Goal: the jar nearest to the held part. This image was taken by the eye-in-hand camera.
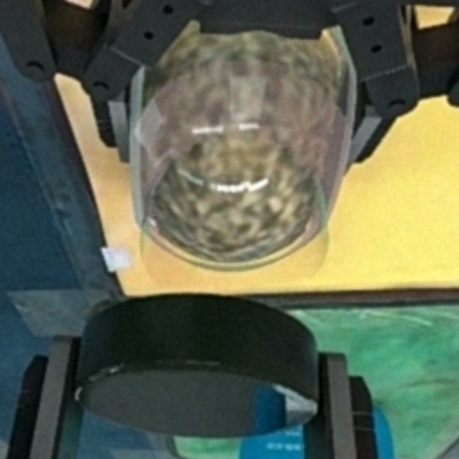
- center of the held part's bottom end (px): (197, 349)
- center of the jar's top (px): (232, 229)
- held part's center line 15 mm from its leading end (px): (194, 399)
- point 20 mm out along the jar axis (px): (231, 274)
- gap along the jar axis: 49 mm
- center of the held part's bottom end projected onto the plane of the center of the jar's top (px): (204, 227)
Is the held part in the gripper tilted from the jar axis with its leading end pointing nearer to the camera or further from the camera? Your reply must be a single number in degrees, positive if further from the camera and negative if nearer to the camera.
-11
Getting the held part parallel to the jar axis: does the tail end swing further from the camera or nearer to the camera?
nearer
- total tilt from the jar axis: 11°
